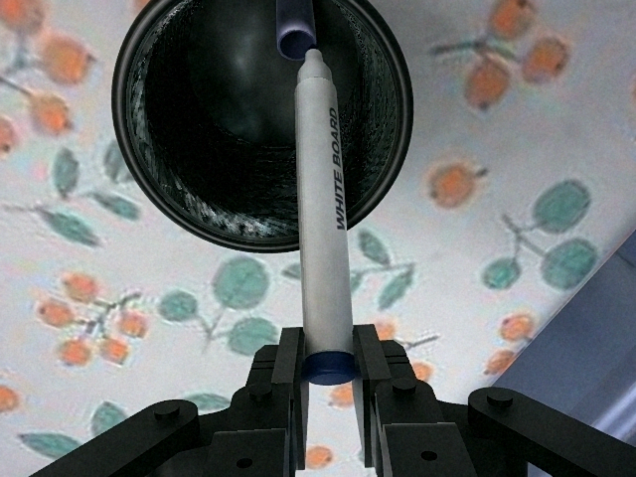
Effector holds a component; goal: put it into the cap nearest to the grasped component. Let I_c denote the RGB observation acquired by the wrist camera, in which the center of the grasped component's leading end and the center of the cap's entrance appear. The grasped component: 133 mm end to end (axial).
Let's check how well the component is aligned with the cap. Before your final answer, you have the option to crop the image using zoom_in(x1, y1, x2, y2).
zoom_in(240, 0, 360, 120)
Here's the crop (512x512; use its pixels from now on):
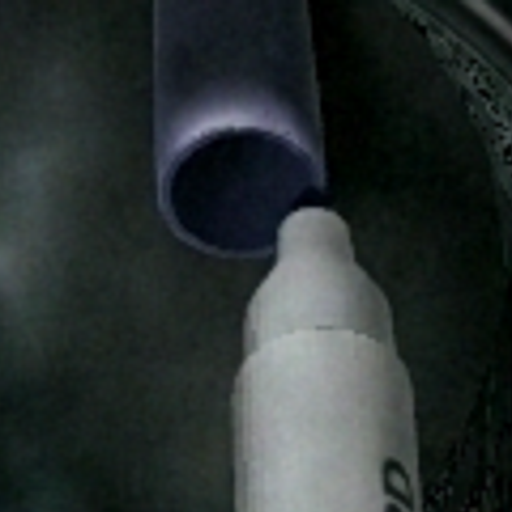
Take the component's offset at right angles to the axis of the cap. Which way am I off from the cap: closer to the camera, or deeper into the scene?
Closer to the camera.
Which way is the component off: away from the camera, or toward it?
toward
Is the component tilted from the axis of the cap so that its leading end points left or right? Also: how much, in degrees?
1° right
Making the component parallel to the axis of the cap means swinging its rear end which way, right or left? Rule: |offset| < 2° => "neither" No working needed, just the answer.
neither
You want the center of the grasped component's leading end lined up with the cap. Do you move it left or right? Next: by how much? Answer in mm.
6.4 mm left
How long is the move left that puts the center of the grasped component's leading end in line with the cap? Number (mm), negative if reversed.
6.4
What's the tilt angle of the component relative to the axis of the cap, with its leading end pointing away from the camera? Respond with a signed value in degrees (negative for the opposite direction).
1
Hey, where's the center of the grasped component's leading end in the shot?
(311, 192)
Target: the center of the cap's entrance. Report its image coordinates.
(242, 194)
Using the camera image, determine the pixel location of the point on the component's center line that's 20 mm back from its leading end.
(319, 345)
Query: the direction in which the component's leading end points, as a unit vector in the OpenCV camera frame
[-0.04, -0.86, 0.51]
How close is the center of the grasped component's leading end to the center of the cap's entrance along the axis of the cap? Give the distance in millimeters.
3.8 mm
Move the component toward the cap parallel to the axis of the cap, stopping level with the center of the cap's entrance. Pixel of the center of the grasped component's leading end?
(308, 164)
